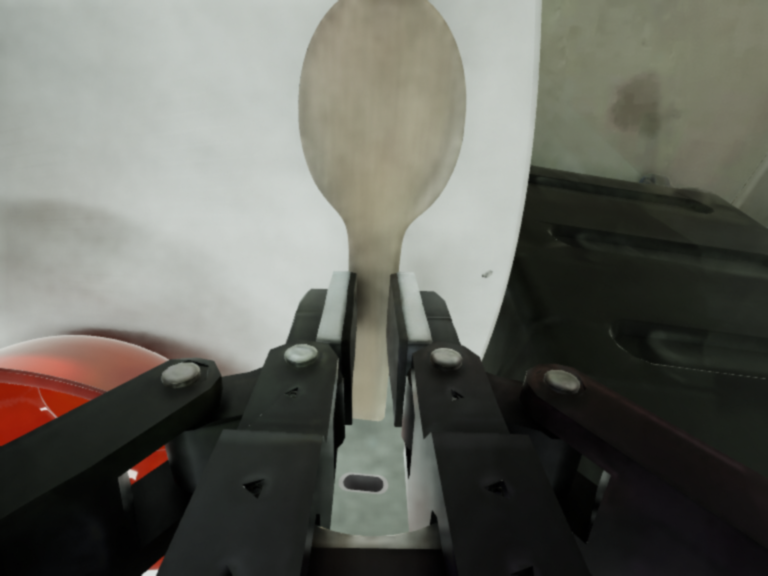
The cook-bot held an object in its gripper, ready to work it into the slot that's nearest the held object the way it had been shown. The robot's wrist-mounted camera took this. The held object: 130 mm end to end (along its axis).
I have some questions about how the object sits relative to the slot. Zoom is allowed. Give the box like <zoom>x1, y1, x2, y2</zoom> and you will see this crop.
<zoom>200, 250, 480, 530</zoom>
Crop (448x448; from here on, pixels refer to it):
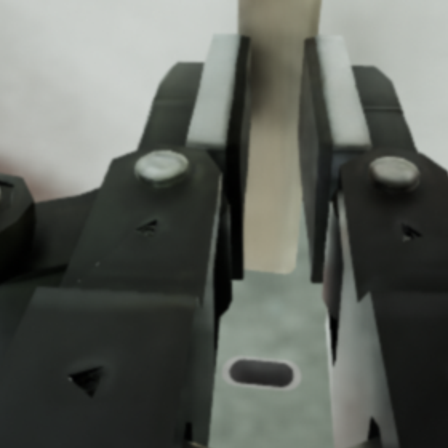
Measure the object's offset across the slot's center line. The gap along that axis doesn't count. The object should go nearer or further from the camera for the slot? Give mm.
Nearer, 14 mm.
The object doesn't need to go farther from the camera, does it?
No, it doesn't.
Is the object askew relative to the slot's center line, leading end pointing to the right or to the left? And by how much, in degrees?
Left, 1°
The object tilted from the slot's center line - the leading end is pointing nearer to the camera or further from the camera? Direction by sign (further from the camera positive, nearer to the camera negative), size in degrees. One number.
6
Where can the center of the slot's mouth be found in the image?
[261, 372]
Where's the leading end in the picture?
[264, 265]
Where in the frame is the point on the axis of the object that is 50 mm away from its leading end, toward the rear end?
[272, 113]
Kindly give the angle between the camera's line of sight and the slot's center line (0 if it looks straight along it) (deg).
30°
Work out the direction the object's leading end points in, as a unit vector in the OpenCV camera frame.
[-0.06, 0.75, 0.66]
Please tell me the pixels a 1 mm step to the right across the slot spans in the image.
4.3
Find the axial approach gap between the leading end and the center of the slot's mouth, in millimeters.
21 mm
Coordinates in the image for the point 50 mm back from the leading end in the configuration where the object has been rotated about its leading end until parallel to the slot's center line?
[267, 93]
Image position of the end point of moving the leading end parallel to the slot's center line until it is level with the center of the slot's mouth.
[263, 320]
